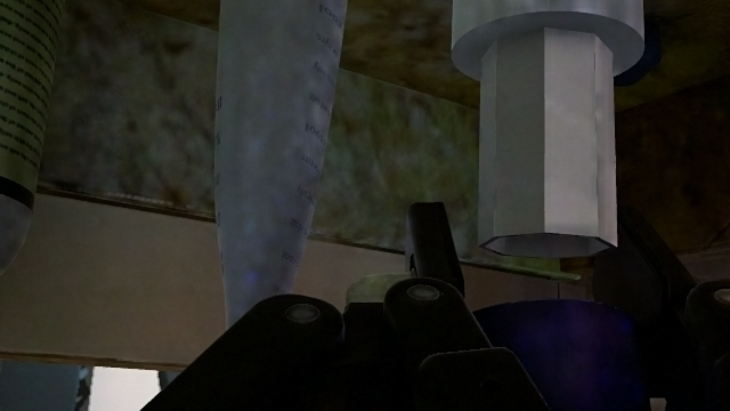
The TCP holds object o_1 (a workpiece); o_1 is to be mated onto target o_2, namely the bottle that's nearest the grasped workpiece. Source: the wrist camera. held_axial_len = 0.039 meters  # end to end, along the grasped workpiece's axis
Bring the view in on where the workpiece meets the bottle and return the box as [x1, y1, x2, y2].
[390, 91, 710, 411]
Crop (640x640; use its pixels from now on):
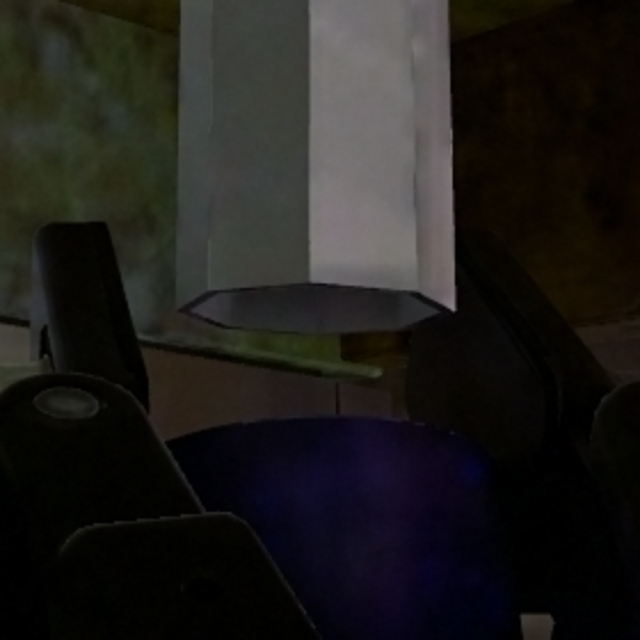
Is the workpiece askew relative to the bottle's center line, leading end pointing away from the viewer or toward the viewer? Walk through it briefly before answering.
If it were straight, the workpiece would be seen about 85° from end-on
It's seen about 70° from end-on
Its rear end leans 85 - 70 = 15° toward the viewer, so its leading end points away from the viewer
Answer: Away
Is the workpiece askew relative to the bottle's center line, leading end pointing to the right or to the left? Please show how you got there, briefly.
Leading end at (299, 486)
10 mm back along its center line: (309, 593)
If it were straight, that would be at (299, 597)
The difference has a component of 9.9 px to the right
At about 11.44 px/mm, that's 9.9 / 11.44 = 0.9 mm
Its rear end leans asin(0.9 / 10) = 5° that way, so its leading end points to the left
Answer: Left
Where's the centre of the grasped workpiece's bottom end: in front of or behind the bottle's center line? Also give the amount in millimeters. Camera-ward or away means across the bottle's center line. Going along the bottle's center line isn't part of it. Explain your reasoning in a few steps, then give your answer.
Leading end at (299, 486), bottle at (313, 311)
Gap along the axis ≈ 14.2 mm
Pushed straight on, it lands at (299, 333)
Its miss has a component of 22.3 px away from the viewer
Scale that way ≈ 2.09 px/mm
Offset = 22.3 / 2.09 = 10.7 mm
Answer: Behind, 10.7 mm
